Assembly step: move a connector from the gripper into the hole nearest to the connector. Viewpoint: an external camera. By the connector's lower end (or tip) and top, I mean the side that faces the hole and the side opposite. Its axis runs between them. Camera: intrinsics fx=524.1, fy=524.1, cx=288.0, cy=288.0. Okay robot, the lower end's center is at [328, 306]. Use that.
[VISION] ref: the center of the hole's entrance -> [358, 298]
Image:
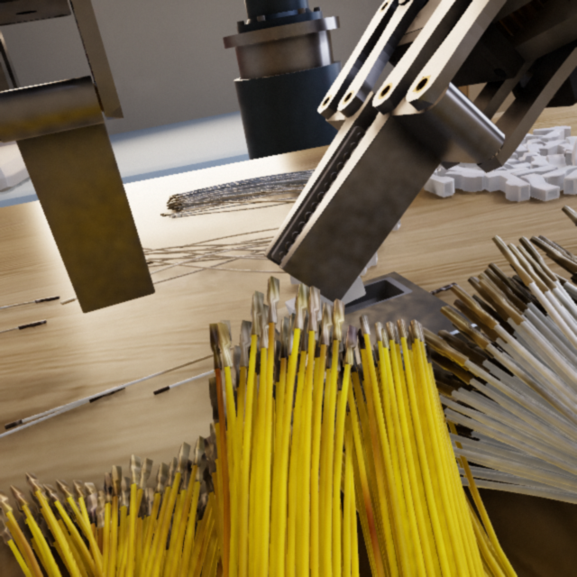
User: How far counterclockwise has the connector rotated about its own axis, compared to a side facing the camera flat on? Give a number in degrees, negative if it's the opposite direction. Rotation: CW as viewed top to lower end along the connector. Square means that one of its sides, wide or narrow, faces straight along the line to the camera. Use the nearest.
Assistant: +14
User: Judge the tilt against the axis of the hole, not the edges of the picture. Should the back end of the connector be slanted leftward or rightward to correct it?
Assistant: It should be slanted rightward.
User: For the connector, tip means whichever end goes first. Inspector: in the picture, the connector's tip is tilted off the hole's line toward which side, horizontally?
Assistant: Right
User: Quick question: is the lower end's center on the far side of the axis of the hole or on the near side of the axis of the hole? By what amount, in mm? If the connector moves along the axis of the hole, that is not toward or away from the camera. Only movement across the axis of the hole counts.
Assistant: Near side, 8.5 mm
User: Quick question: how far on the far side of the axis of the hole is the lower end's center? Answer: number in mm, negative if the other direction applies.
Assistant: -8.5
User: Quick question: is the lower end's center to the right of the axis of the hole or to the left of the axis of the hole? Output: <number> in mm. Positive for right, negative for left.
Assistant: -11.2
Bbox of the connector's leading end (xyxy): [290, 287, 366, 327]
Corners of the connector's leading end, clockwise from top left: [290, 317], [355, 287], [366, 294], [299, 327]
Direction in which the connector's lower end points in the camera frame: [0.33, 0.87, 0.36]
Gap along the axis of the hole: 2.6 mm
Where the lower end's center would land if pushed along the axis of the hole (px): [329, 312]
